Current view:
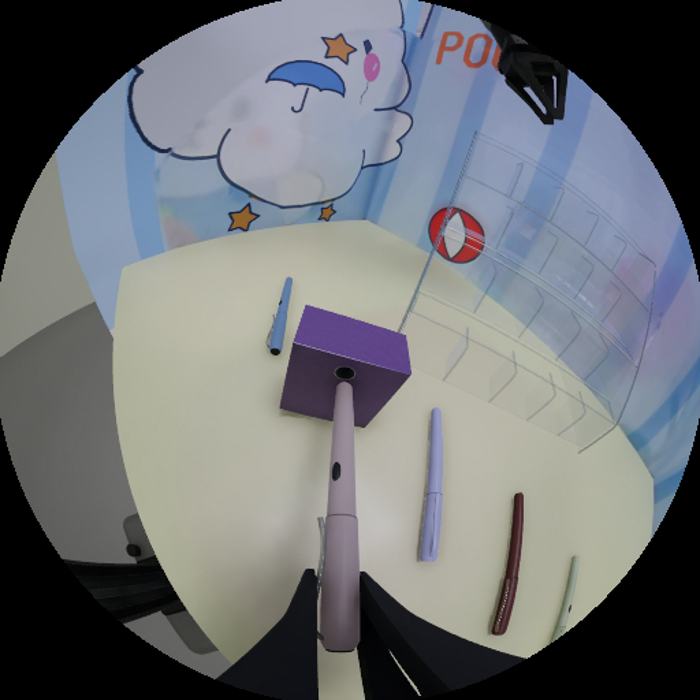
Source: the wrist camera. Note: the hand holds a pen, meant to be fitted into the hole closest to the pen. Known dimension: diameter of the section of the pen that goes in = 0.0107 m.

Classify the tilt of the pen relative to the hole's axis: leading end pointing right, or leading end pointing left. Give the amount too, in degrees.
Left, 2.5 degrees
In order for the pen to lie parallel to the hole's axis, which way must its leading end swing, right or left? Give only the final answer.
Right
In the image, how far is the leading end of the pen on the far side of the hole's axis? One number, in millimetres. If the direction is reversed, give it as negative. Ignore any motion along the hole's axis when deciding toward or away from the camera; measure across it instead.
9.5
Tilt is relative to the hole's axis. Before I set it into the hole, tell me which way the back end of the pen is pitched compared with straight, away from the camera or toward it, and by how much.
Toward the camera by 13.6°
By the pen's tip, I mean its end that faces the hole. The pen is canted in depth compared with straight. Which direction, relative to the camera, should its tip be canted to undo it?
Toward the camera
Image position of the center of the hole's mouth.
[344, 373]
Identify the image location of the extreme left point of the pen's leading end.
[336, 385]
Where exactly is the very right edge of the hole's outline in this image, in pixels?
[354, 374]
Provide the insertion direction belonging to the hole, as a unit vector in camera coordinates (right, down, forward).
[0.06, -0.71, 0.70]
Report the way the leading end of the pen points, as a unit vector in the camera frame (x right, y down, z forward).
[0.00, -0.53, 0.85]
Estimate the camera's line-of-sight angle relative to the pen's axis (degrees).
40.7 degrees
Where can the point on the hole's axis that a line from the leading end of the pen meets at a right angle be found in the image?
[344, 377]
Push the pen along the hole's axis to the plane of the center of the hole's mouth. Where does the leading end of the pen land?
[344, 382]
